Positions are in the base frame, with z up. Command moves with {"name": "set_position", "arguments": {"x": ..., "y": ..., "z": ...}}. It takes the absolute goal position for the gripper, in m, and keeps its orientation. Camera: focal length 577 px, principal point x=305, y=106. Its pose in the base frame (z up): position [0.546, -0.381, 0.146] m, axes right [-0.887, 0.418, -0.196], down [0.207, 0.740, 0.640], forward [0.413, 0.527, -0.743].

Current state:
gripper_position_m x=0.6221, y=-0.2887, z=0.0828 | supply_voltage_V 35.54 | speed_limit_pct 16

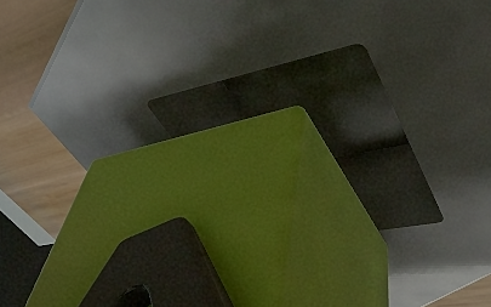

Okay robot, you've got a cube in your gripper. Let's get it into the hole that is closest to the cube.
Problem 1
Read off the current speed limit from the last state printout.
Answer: 16%
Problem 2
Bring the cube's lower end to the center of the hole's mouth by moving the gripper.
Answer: {"name": "set_position", "arguments": {"x": 0.6073, "y": -0.2925, "z": 0.0754}}
